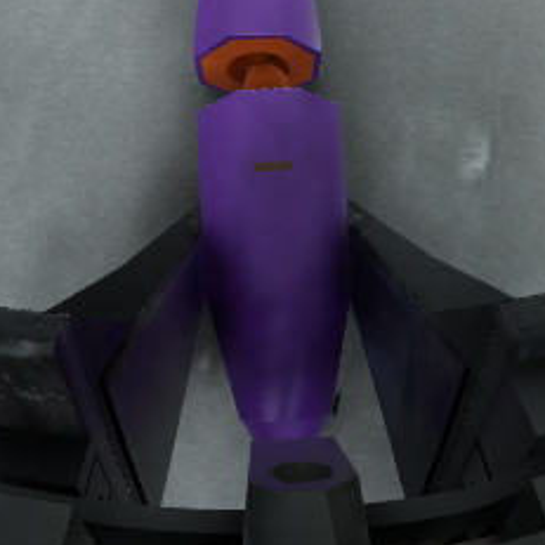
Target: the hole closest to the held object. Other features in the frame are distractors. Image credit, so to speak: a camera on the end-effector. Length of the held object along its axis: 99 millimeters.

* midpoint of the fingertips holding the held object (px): (272, 220)
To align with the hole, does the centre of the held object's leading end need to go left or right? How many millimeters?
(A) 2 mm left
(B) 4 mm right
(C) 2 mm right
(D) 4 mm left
A
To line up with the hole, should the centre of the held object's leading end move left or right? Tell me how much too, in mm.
2 mm left
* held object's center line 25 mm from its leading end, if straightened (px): (268, 157)
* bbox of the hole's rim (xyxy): [227, 53, 288, 83]
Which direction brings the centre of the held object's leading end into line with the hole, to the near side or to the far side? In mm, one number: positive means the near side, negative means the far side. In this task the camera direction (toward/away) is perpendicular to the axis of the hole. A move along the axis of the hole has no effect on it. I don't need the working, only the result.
-4
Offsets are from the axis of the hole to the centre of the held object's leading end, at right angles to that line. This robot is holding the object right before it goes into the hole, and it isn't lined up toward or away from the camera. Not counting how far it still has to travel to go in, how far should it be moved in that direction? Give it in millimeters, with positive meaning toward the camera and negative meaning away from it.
-4 mm
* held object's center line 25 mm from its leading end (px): (270, 157)
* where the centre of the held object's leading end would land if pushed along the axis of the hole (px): (264, 60)
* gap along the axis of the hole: 2 mm
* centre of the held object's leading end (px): (265, 67)
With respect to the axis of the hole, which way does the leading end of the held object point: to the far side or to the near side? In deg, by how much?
0 deg
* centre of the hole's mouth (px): (258, 69)
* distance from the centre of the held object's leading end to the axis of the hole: 5 mm
